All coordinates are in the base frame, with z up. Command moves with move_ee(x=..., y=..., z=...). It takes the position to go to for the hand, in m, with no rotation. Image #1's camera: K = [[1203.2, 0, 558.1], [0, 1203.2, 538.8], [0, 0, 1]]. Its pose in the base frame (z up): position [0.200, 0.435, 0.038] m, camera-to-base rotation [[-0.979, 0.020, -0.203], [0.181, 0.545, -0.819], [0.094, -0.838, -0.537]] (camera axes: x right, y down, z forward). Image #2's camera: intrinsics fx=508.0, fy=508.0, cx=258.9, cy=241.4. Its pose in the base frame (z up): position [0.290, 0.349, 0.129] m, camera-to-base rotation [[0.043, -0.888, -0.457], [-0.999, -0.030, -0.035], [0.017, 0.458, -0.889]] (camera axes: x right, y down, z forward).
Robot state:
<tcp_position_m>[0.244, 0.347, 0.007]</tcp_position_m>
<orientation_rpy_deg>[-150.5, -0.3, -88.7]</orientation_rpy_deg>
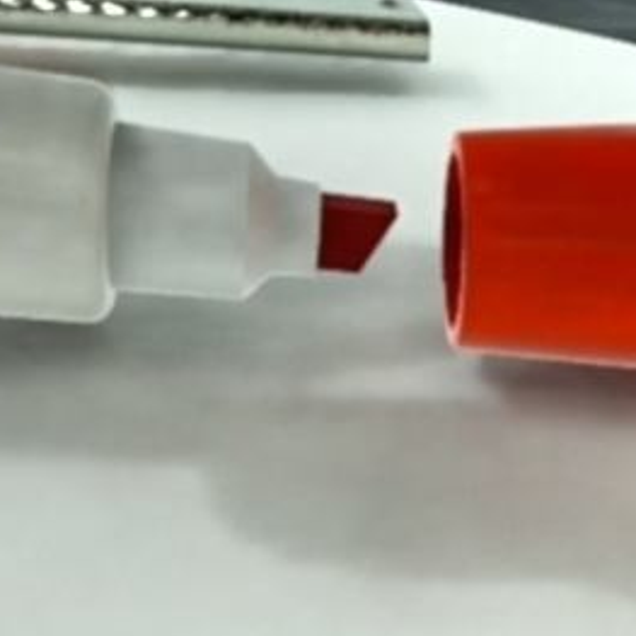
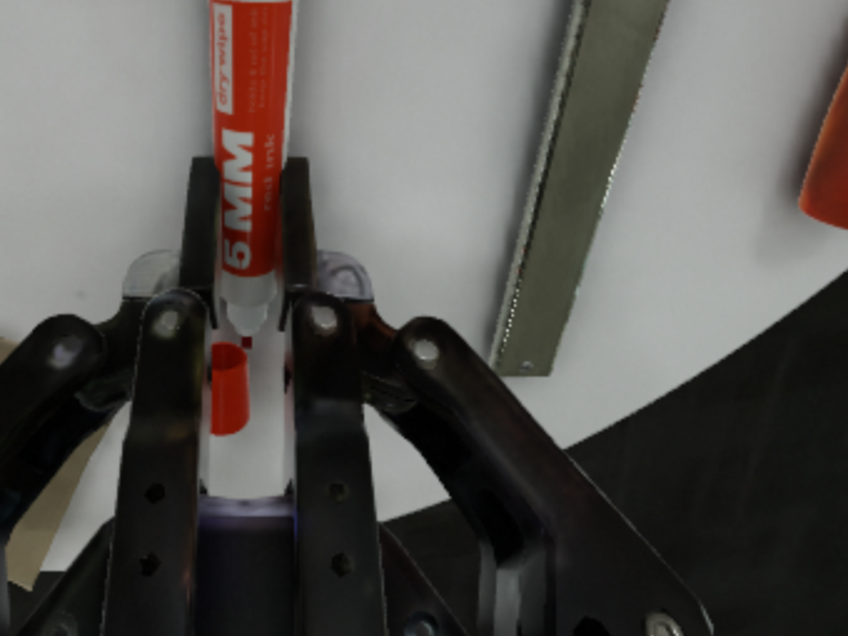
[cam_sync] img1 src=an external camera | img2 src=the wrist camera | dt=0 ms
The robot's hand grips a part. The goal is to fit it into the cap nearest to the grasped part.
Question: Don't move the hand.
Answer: move_ee(x=0.244, y=0.347, z=0.007)
